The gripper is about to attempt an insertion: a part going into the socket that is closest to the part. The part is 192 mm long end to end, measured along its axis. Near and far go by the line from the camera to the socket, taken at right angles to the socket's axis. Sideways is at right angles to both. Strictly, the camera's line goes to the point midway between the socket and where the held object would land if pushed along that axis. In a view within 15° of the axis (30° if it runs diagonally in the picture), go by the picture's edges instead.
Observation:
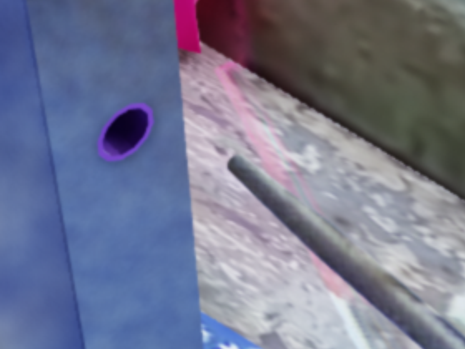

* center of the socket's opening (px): (125, 132)
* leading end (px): (231, 159)
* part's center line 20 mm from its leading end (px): (334, 248)
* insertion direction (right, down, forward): [-0.52, -0.50, 0.69]
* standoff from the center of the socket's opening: 14.4 mm
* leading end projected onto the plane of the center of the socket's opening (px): (165, 102)
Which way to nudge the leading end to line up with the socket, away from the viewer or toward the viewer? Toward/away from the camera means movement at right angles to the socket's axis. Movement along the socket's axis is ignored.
toward
